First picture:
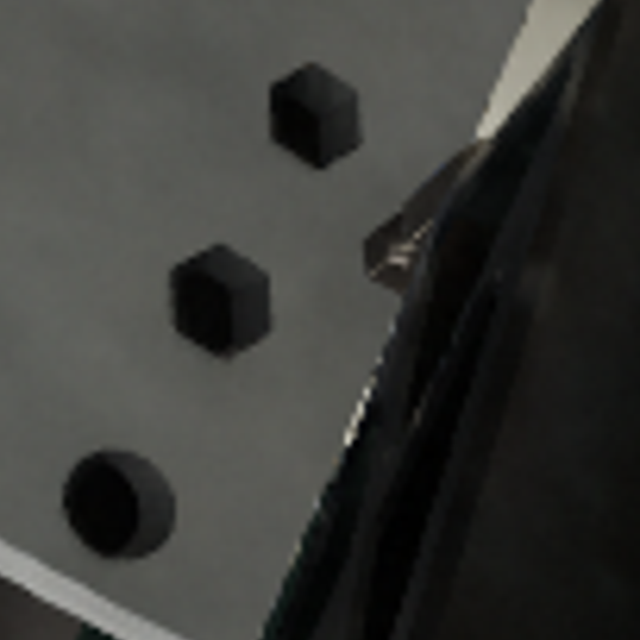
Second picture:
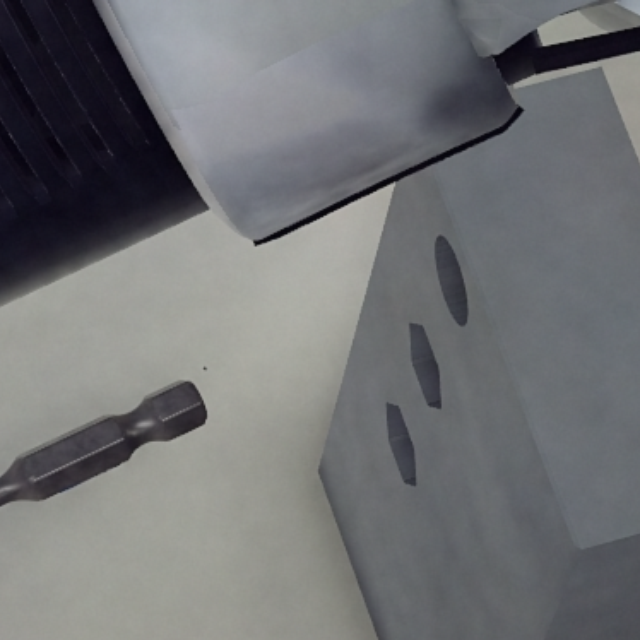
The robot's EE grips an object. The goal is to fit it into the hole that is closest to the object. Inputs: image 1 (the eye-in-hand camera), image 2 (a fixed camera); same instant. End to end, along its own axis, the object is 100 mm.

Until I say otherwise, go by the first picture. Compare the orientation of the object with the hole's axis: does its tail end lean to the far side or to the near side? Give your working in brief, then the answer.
Leading end at [392, 262]
10 mm back along its center line: [429, 230]
If it were straight, that would be at [444, 243]
The difference has a component of 6.6 px to the near side
At about 9.3 px/mm, that's 6.6 / 9.3 = 0.7 mm
Its tail end leans asin(0.7 / 10) = 4° that way, so its leading end points to the far side
Answer: near side
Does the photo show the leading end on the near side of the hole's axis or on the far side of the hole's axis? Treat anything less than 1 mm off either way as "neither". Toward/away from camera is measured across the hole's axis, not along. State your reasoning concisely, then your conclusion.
The first picture: leading end at [392, 262], hole at [222, 301]
The second picture: leading end at [198, 399], hole at [425, 365]
Let g be the gap along the axis, d the offset away from the first picture's camera, and s the offset downward in the first picture
s ≈ 2.2 mm
In the first picture it looks 16.5 mm out along the axis: 0.41 g + 0.91 d - 0.01 s = 16.5
In the second picture it looks 30.1 mm out along the axis: 0.97 g + 0.23 d - 0.08 s = 30.1
Solving: g = 30.1 mm, d = 4.6 mm
Answer: far side
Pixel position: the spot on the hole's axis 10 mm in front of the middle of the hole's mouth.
[259, 288]
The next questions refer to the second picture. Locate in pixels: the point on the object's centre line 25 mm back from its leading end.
[30, 478]
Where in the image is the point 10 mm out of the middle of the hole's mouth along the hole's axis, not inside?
[354, 384]
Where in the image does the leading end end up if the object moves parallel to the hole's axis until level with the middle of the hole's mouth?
[412, 342]
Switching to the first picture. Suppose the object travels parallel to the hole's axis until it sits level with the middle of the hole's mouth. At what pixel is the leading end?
[264, 307]
